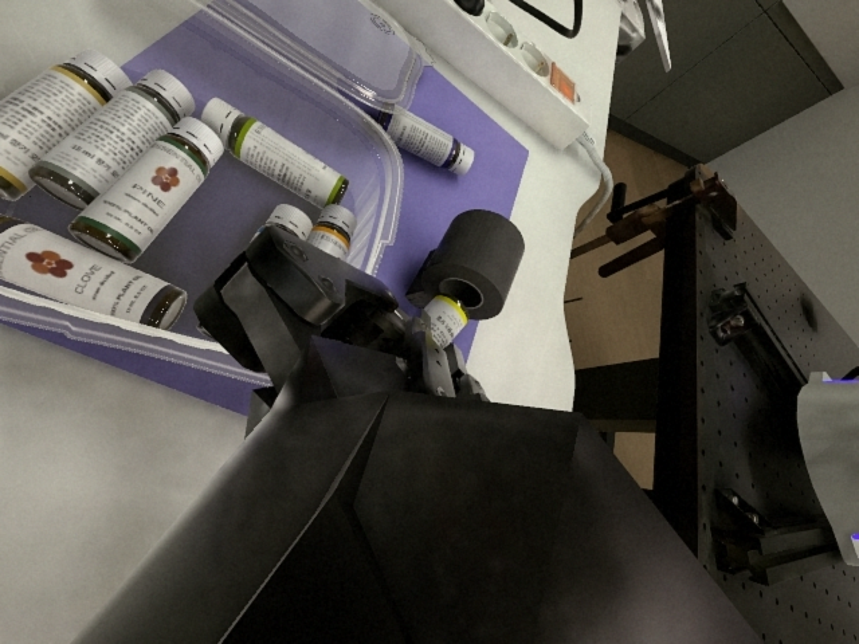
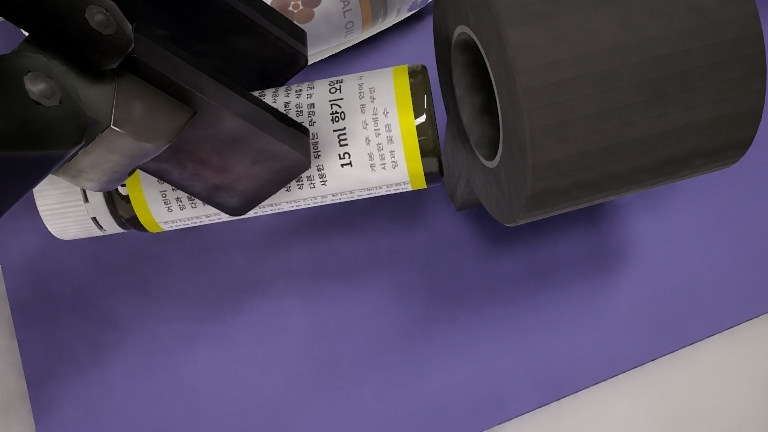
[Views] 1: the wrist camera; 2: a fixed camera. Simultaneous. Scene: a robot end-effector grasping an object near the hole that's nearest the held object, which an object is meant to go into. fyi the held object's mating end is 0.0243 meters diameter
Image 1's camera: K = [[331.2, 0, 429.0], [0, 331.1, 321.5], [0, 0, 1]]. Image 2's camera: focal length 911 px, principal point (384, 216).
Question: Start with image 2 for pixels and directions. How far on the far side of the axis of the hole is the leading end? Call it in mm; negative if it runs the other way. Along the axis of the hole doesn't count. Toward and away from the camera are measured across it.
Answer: 2.1

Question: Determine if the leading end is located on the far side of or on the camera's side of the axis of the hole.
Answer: Far side

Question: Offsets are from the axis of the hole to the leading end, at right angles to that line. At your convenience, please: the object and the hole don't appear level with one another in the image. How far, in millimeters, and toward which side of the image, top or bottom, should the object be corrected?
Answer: Toward the top, 3.0 mm

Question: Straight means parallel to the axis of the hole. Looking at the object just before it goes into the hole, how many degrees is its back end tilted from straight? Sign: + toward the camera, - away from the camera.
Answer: -14°

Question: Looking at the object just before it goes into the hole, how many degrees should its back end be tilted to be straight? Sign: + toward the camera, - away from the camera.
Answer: +14°
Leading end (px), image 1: (453, 307)
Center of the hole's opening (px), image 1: (460, 294)
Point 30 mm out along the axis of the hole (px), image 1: (441, 335)
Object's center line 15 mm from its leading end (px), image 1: (438, 324)
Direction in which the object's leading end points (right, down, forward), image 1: [0.62, -0.67, 0.40]
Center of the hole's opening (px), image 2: (475, 97)
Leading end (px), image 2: (436, 123)
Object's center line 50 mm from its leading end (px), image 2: (185, 164)
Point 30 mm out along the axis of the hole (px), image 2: (323, 134)
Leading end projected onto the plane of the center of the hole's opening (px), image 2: (475, 113)
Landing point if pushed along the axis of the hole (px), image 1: (458, 296)
